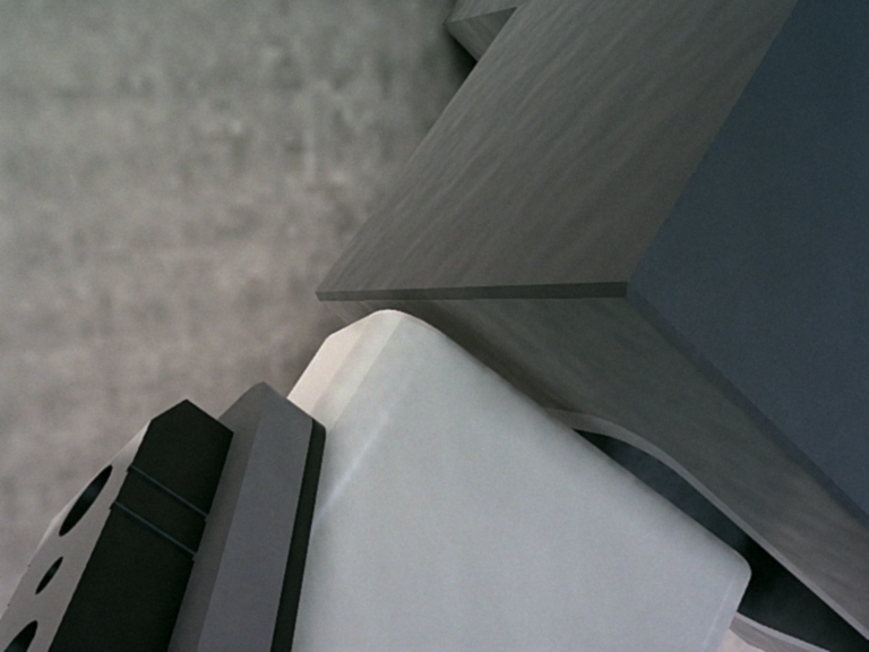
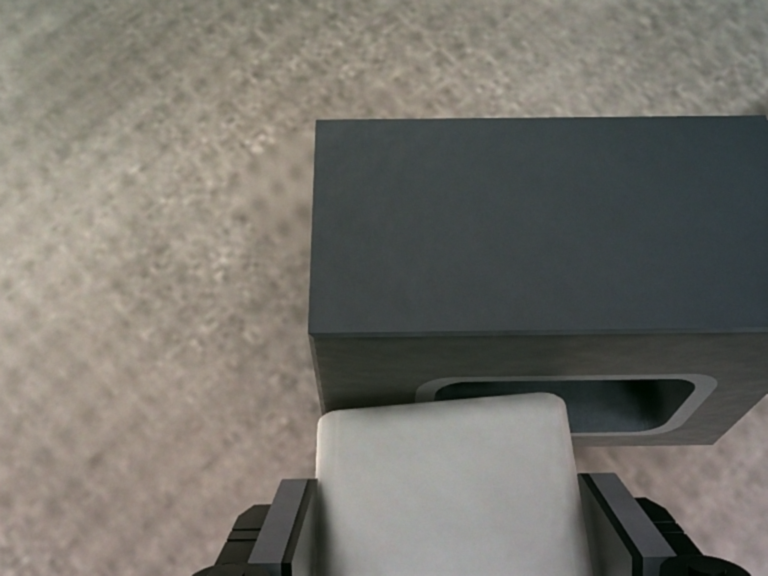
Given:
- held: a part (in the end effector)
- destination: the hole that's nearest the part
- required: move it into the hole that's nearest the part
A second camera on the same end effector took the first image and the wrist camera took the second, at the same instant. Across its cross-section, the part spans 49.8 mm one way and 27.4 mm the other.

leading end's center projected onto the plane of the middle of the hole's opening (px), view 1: [543, 432]
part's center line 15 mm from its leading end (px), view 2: [447, 499]

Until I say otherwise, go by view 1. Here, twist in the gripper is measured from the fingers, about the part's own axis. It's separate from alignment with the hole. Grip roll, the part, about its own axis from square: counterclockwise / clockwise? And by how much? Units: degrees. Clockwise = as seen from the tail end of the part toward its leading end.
8° counterclockwise

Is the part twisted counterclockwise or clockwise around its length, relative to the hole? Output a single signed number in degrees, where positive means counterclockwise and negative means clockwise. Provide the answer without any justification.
10
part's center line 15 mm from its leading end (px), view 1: [467, 570]
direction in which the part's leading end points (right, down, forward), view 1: [0.50, -0.80, 0.34]

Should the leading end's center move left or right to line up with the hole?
right
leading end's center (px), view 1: [533, 450]

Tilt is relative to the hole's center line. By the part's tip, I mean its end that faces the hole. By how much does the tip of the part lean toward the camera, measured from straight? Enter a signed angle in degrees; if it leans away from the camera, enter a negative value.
-4°

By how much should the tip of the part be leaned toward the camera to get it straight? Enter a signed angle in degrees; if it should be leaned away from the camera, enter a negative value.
4°
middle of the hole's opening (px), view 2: [556, 408]
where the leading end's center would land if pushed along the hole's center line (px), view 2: [442, 419]
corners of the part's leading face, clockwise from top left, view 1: [318, 337], [398, 296], [777, 578], [627, 558]
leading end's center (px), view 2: [443, 429]
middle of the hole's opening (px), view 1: [698, 546]
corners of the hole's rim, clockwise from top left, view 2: [436, 382], [704, 378], [659, 431], [428, 435]

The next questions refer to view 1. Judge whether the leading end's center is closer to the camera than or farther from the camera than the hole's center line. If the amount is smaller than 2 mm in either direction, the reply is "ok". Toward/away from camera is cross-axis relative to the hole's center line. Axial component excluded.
closer

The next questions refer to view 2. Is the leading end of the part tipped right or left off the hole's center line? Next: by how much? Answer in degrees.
0°

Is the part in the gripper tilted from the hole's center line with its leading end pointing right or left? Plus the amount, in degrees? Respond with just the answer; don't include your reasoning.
0°
